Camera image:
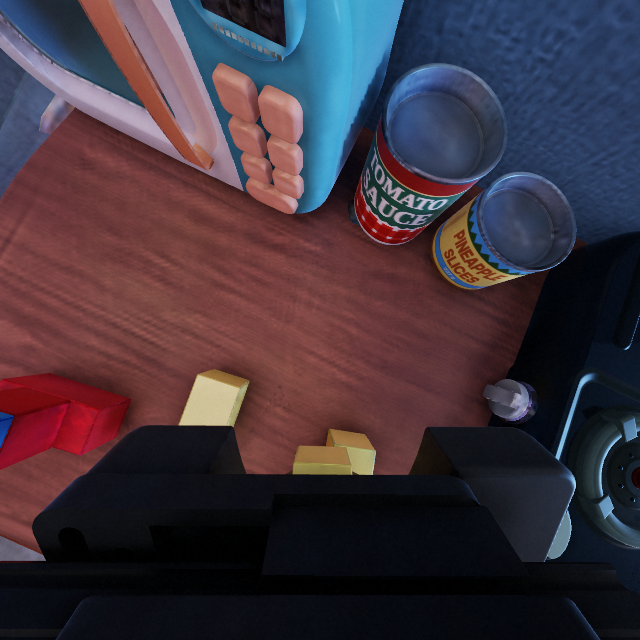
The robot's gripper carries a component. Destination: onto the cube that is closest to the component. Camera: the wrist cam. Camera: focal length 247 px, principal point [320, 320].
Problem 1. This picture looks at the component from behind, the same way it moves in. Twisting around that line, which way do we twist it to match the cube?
Clockwise.
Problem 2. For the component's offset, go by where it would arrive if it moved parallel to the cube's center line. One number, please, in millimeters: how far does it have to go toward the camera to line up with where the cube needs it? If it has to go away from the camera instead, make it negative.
-10.0 mm
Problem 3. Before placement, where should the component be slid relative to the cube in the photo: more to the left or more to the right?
It should be slid more to the right.
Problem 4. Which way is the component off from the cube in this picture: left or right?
left
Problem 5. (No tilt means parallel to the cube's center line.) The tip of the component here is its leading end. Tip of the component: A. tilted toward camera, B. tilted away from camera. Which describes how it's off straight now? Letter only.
B
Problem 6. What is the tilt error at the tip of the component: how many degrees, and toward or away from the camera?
7° away from the camera
